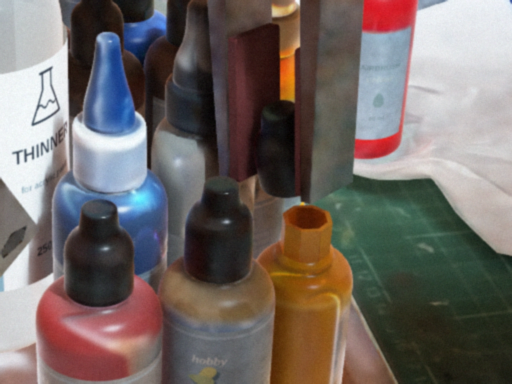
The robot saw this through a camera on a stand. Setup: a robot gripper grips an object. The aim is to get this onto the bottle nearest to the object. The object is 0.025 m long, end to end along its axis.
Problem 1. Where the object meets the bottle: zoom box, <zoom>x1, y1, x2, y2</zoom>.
<zoom>150, 50, 370, 270</zoom>
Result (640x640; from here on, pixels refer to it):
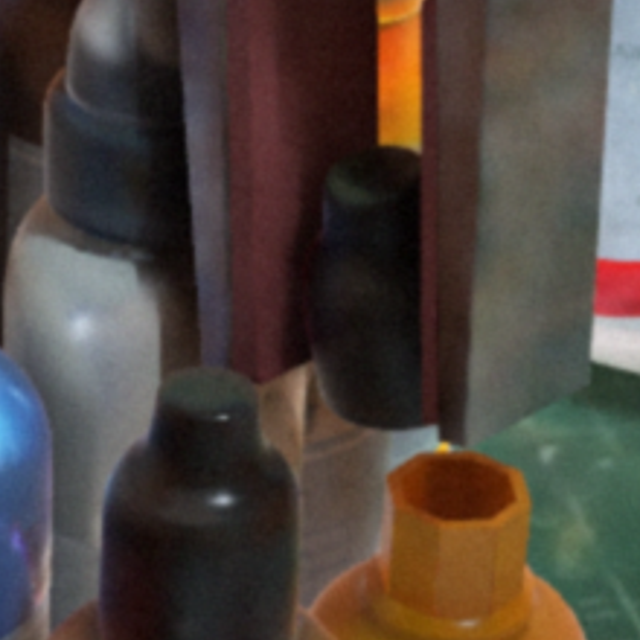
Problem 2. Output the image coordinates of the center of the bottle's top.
(457, 489)
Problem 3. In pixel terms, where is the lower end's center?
(414, 375)
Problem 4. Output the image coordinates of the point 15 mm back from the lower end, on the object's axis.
(389, 252)
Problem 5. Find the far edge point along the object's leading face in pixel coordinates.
(418, 320)
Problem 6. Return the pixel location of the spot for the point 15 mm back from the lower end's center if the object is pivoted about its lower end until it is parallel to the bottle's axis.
(425, 246)
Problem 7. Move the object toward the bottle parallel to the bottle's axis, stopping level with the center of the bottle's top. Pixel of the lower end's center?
(407, 468)
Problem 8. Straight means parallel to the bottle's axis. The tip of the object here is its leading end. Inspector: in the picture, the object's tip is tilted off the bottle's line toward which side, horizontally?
Right
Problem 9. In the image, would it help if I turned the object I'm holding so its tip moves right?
No
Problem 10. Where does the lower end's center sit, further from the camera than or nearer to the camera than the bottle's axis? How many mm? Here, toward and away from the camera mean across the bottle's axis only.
further, 3.0 mm
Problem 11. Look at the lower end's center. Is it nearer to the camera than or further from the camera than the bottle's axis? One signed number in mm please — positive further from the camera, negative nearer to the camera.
3.0
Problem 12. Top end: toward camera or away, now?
toward
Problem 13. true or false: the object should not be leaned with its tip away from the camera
true
